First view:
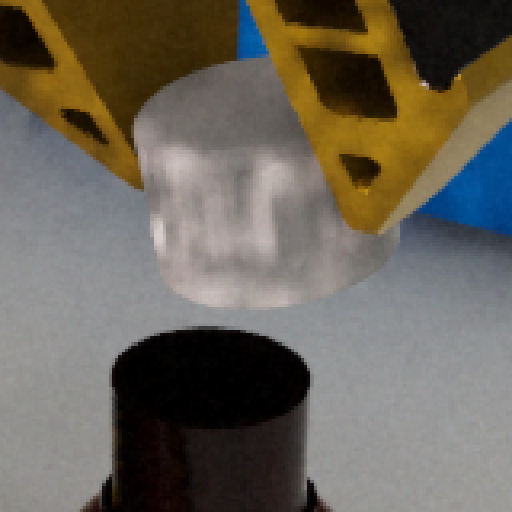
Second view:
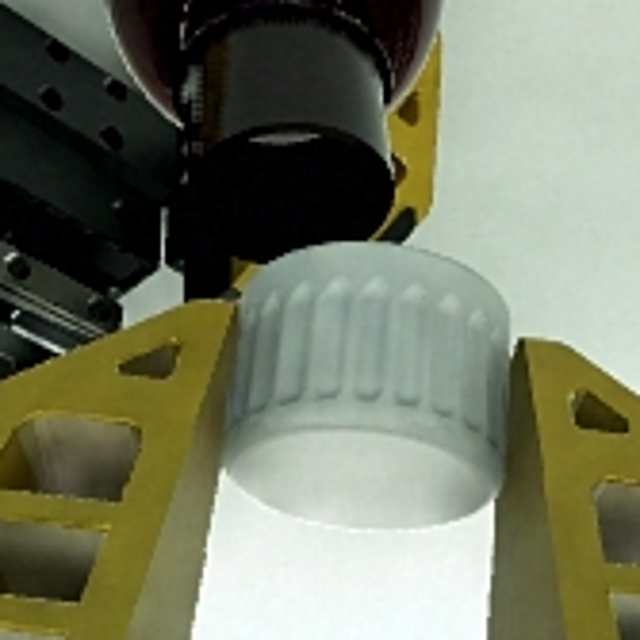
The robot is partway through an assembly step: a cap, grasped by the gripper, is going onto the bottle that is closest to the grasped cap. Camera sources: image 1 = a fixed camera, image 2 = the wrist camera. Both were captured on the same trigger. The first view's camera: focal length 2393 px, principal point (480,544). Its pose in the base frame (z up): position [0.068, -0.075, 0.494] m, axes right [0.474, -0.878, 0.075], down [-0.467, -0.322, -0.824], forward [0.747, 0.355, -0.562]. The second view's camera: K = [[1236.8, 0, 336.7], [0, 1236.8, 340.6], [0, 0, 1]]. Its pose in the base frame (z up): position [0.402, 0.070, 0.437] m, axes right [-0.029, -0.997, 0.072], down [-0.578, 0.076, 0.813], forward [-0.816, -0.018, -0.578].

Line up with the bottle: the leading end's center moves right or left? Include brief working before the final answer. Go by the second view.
Leading end at (375,318), bottle at (289,199)
Gap along the axis ≈ 20.0 mm
Pushed straight on, it lands at (359,183)
Its miss has a component of 71.5 px right
Scale that way ≈ 8.32 px/mm
Offset = 71.5 / 8.32 = 8.6 mm
=> Left
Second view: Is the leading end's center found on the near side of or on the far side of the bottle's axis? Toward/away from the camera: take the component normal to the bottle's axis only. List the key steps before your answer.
The second view: leading end at (375,318), bottle at (289,199)
The first view: leading end at (279,250), bottle at (211,376)
Let g be the gap along the axis, d the offset away from the second view's camera, and s the offset to the right in the second view
s ≈ 8.6 mm
In the second view it looks 13.6 mm out along the axis: 0.74 g + 0.67 d - 0.03 s = 13.6
In the first view it looks 15.7 mm out along the axis: 0.86 g - 0.43 d - 0.27 s = 15.7
Solving: g = 20.2 mm, d = -1.6 mm
=> Near side
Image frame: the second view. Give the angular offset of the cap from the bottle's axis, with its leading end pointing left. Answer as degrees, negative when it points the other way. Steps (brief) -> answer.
Leading end at (375,318)
20 mm back along its center line: (360,484)
If it were straight, that would be at (392,477)
The difference has a component of 32.7 px left
At about 9.84 px/mm, that's 32.7 / 9.84 = 3.3 mm
Its rear end leans asin(3.3 / 20) = 9° that way, so its leading end points right
=> -9
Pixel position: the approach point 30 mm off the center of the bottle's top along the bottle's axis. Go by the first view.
(214,163)
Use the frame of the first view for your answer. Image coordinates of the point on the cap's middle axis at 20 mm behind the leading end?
(253,99)
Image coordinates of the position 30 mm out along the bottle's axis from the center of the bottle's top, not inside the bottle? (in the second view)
(303,409)
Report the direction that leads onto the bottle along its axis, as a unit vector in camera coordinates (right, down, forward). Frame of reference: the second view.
[-0.07, -0.81, 0.58]
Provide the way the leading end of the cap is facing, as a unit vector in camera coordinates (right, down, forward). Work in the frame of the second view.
[0.09, -0.86, 0.50]
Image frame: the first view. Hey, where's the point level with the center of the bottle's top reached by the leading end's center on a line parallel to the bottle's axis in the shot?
(275,390)
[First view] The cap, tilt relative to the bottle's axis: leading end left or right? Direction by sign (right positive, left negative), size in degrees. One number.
11
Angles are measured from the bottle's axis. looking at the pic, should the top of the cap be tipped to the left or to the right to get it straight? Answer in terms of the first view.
right
